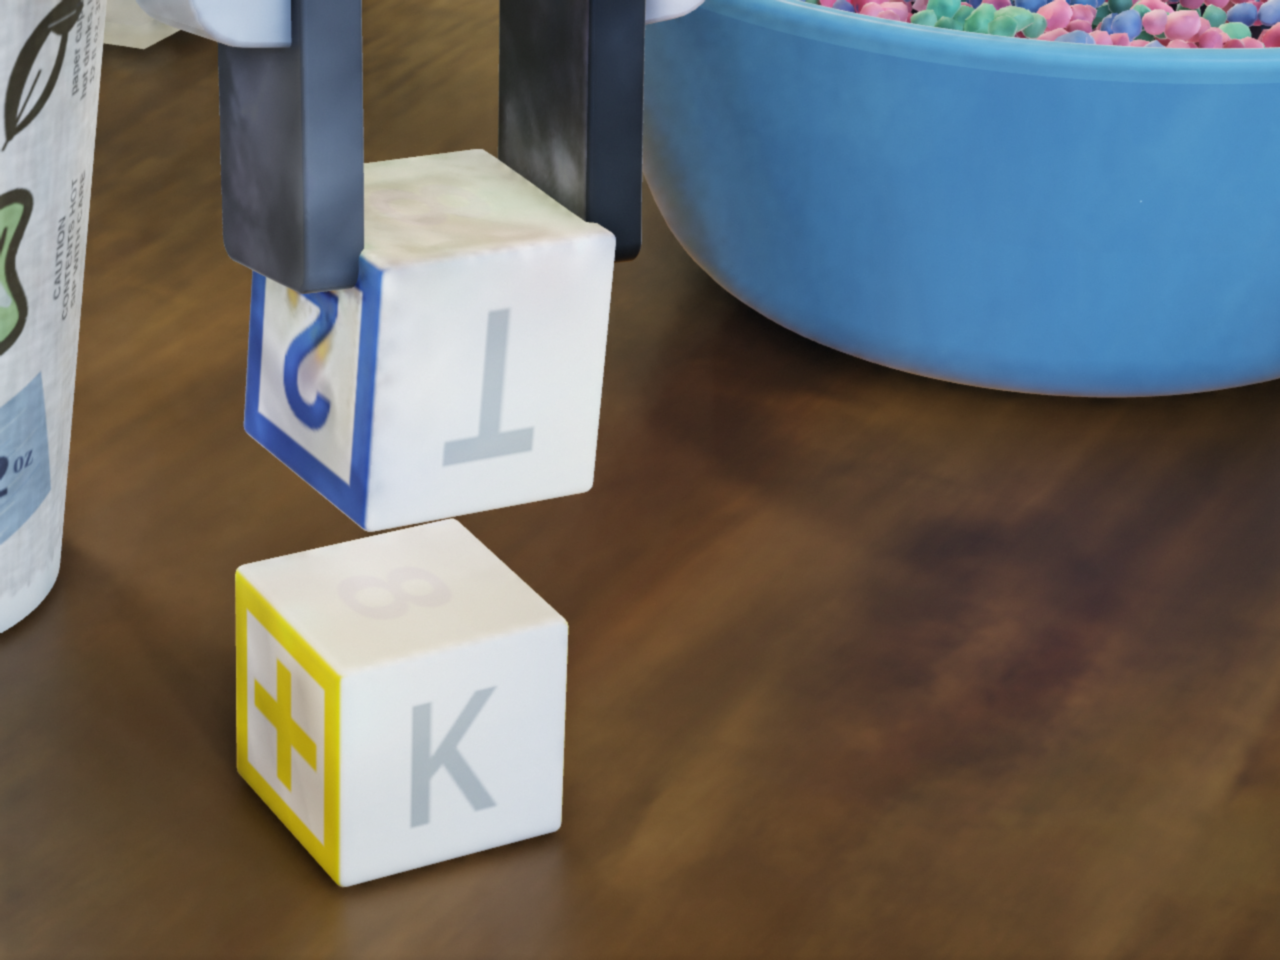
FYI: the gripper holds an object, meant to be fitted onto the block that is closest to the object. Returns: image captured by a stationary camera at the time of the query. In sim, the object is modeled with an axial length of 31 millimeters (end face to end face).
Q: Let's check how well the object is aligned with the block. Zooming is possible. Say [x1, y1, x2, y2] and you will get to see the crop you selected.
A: [80, 100, 800, 820]
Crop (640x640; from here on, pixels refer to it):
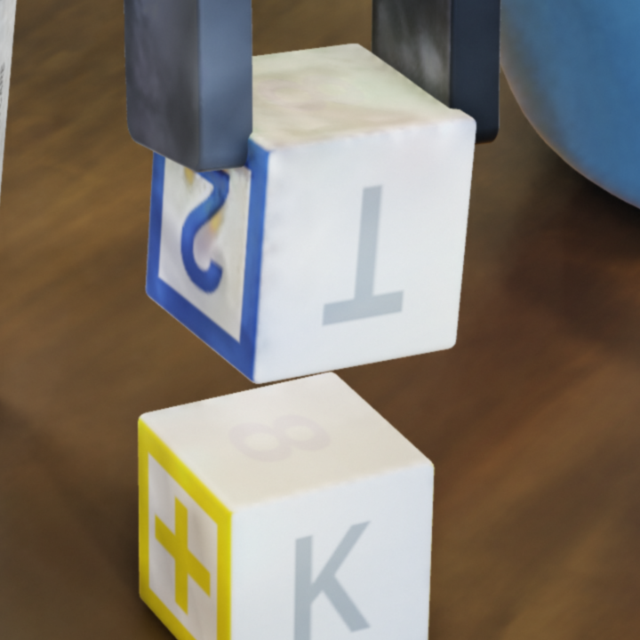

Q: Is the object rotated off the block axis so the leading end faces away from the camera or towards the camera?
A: towards

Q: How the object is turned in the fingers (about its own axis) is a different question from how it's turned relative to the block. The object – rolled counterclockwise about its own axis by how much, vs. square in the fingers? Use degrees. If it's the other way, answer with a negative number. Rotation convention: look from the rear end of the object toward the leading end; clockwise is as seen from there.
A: 3.1

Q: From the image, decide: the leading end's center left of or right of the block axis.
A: right

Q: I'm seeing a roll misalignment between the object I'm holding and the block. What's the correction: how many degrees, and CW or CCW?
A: 3.3° CW

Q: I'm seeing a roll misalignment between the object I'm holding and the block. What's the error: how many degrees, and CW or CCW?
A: 3.3° CCW

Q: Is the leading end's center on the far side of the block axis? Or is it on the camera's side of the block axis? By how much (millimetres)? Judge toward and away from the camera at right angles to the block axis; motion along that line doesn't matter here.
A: camera's side, 2.1 mm

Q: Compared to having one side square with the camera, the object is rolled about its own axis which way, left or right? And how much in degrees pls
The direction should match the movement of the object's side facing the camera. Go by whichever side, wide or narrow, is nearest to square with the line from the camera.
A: right, 31.7°

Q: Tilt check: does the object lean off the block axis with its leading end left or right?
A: left

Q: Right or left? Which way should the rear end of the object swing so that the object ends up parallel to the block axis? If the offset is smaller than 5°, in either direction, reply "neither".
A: neither

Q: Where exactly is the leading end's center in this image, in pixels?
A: (299, 322)

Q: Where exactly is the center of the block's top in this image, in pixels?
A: (284, 436)

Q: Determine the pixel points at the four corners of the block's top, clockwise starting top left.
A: (133, 411), (334, 367), (438, 462), (231, 512)

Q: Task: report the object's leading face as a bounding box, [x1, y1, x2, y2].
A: [140, 262, 460, 388]

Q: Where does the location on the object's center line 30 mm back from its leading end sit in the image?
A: (315, 102)

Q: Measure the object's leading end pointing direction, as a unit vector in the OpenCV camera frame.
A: [-0.09, 0.91, 0.41]

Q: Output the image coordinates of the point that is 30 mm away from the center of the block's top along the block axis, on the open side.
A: (287, 228)

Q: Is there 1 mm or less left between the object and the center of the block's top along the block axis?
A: no

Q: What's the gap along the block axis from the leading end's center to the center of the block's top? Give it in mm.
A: 17.7 mm

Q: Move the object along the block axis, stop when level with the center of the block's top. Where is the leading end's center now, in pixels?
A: (297, 444)

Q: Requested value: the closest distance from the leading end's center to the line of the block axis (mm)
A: 2.7 mm
